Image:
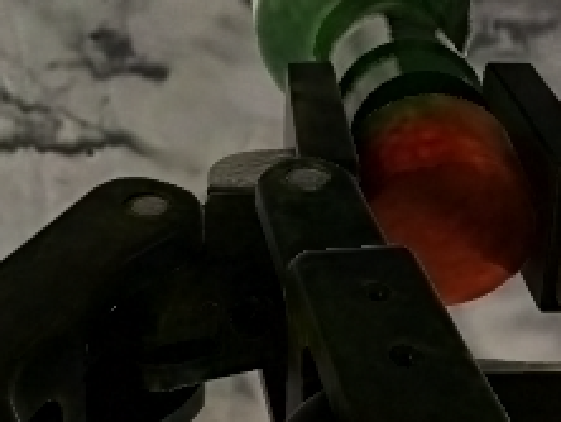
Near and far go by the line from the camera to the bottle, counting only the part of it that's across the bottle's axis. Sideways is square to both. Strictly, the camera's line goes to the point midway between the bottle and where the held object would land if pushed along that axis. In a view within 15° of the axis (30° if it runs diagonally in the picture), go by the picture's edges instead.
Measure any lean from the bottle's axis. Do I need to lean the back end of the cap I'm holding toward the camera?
Yes.

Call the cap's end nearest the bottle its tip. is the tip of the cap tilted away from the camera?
no

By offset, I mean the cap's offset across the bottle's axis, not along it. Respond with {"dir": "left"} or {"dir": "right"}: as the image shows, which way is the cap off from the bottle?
{"dir": "left"}
